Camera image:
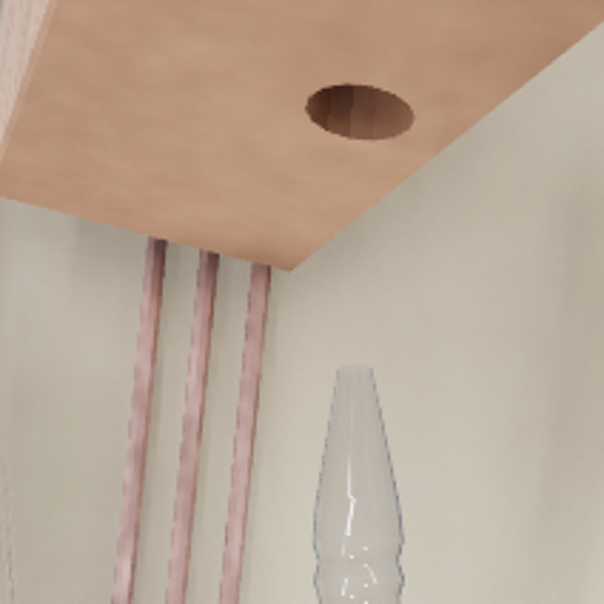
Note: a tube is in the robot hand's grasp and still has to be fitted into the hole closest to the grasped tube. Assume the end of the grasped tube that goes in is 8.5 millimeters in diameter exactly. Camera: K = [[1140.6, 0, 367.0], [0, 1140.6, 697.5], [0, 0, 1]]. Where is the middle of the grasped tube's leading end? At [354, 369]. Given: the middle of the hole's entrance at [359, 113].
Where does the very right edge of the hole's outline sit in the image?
[414, 120]

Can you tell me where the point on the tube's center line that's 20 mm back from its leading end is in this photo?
[358, 561]

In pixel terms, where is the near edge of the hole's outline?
[362, 84]

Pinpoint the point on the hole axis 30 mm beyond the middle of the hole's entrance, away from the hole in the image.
[332, 392]

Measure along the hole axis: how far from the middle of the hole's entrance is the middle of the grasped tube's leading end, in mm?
28.4 mm

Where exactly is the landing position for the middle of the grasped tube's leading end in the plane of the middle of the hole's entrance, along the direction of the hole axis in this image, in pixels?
[381, 96]

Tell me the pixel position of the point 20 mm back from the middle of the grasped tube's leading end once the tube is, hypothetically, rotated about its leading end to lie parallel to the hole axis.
[336, 560]

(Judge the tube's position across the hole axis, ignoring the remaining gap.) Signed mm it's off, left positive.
-2.1 mm

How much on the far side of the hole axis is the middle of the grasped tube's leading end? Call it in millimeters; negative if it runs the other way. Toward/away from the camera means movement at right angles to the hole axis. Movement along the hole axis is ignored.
-4.1

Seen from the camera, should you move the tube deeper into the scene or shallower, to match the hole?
Deeper
